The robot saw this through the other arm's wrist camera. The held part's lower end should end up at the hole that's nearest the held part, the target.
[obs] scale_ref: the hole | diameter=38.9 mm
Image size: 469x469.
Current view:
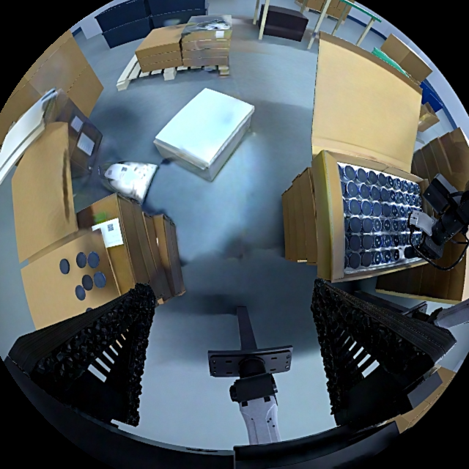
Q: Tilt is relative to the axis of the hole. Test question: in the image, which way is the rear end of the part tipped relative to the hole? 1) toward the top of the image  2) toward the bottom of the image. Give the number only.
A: 1
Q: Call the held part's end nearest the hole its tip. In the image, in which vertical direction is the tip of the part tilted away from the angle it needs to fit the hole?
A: Down
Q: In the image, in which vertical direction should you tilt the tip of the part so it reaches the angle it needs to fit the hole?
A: Up
